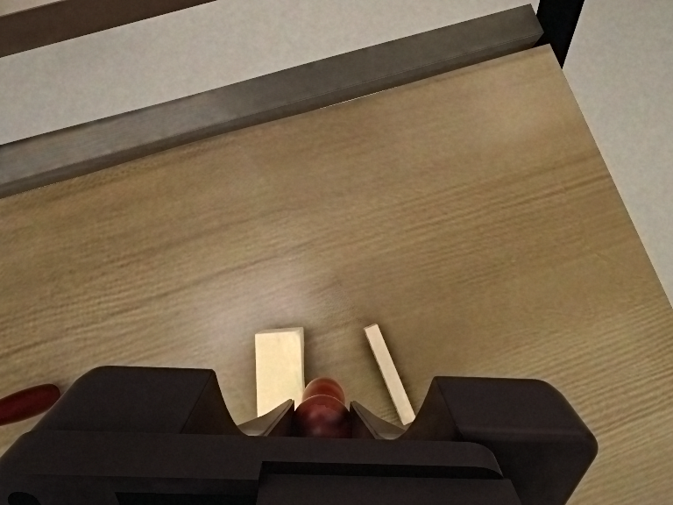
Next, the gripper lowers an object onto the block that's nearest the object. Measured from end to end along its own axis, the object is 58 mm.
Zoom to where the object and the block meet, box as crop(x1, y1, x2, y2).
crop(240, 265, 480, 505)
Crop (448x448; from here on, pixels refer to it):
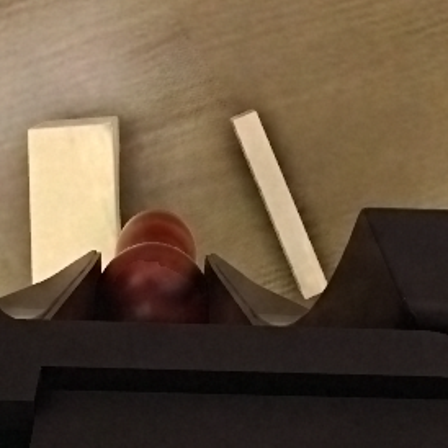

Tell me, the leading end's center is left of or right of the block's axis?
right

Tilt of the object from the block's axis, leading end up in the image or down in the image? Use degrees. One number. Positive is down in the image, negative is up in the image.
1

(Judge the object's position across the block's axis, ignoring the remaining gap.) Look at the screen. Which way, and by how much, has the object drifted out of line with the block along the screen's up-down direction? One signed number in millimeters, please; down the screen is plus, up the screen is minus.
+4.9 mm

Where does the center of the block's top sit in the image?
(73, 220)

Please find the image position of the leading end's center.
(156, 249)

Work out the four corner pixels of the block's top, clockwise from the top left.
(26, 128), (112, 122), (121, 315), (32, 322)

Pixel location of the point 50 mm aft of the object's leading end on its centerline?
(151, 311)

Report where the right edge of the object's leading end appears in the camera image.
(195, 248)

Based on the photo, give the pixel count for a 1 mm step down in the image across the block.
3.1

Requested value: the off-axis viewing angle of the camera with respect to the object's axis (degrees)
15 degrees

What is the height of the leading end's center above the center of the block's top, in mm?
15.6 mm

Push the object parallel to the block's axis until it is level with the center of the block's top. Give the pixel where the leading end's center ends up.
(156, 235)
